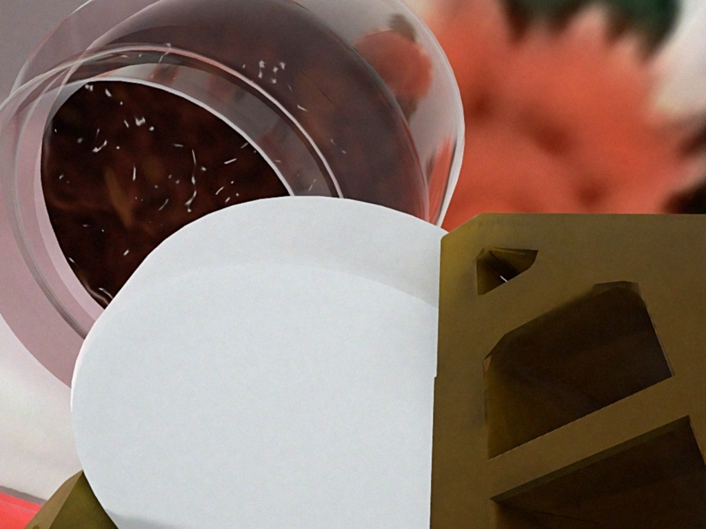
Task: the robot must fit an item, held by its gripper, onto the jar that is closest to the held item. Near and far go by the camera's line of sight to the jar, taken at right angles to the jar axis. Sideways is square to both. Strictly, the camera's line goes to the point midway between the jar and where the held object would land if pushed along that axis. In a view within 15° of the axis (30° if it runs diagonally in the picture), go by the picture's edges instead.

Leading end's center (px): (332, 411)
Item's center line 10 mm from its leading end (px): (312, 472)
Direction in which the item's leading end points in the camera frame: [0.19, -0.50, 0.85]
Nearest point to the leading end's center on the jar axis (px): (115, 286)
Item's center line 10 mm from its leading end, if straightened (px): (306, 465)
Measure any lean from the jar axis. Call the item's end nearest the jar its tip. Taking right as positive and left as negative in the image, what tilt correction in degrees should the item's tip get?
6.0°
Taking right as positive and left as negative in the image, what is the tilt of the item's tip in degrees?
-6.0°
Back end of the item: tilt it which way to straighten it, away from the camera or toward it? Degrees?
Toward the camera, 1.7°
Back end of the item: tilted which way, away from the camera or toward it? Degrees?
Away from the camera, 1.7°
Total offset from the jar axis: 30.1 mm
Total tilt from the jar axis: 6.2 degrees
